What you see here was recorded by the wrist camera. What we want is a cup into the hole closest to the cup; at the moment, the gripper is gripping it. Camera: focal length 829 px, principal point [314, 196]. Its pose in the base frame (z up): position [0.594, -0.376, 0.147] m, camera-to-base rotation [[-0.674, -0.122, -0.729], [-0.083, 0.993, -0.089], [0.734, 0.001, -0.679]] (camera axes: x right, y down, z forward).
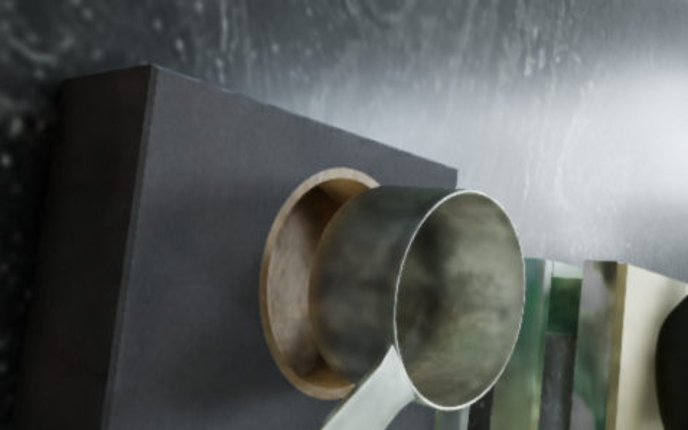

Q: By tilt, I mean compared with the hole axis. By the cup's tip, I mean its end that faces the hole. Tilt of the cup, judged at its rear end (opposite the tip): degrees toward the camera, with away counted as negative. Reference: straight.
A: 2.9°

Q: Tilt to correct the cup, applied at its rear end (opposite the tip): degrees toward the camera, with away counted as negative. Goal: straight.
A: -2.9°

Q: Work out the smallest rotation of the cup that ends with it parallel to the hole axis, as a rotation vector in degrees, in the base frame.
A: [3, -3, 0]

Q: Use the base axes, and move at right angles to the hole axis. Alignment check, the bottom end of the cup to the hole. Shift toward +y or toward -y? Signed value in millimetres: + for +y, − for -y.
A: 0.3

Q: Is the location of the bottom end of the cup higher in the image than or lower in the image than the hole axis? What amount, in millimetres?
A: higher, 0.3 mm

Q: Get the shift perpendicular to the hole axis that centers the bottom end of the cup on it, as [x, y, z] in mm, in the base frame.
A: [0.9, 0.3, 0.0]

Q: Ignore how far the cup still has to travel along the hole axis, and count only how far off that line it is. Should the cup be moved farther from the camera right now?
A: No

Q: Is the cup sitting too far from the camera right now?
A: Yes

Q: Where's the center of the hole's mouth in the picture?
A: [342, 282]

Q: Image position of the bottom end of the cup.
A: [372, 284]

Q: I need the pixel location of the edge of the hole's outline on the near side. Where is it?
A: [267, 275]

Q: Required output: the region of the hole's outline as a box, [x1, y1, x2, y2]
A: [267, 178, 405, 389]

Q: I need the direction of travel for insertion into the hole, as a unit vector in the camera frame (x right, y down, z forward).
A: [-0.73, 0.00, 0.68]

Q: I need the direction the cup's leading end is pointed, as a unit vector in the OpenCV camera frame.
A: [-0.69, -0.05, 0.72]

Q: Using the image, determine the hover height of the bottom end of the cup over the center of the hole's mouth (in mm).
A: 7.6 mm

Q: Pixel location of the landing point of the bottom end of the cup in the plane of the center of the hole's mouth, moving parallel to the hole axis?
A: [345, 281]

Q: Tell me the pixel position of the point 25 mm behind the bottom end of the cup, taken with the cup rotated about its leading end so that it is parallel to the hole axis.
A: [474, 293]
